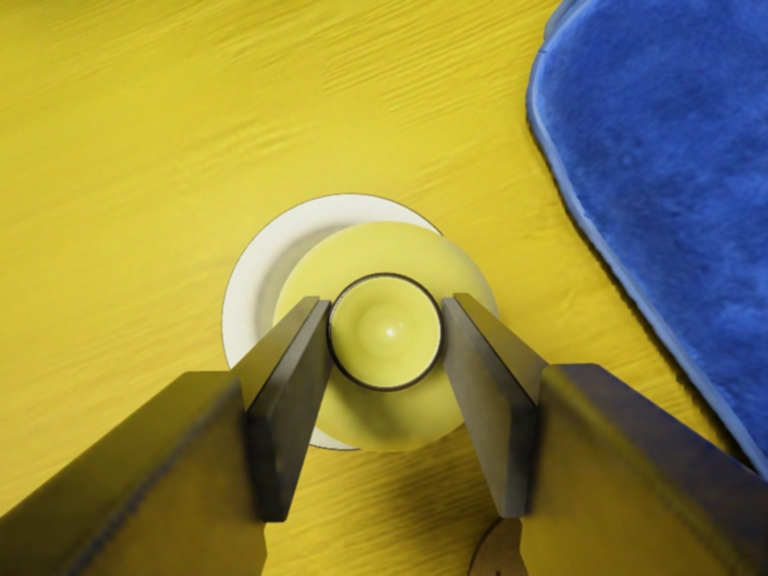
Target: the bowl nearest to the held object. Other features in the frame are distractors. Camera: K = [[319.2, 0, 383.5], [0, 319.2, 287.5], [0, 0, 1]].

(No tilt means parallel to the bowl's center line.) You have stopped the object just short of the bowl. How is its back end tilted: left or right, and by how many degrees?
Right, 4°
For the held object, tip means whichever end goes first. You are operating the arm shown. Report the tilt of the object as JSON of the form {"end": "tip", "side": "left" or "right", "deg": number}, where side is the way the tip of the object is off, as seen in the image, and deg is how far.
{"end": "tip", "side": "left", "deg": 4}
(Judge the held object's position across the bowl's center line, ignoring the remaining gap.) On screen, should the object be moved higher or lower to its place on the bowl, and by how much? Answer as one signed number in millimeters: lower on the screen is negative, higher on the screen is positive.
+5.5 mm
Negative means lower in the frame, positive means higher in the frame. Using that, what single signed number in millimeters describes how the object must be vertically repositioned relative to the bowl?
+5.5 mm
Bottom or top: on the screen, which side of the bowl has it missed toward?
bottom
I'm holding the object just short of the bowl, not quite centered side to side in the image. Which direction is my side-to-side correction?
Leftward.
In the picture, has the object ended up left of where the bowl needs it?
No
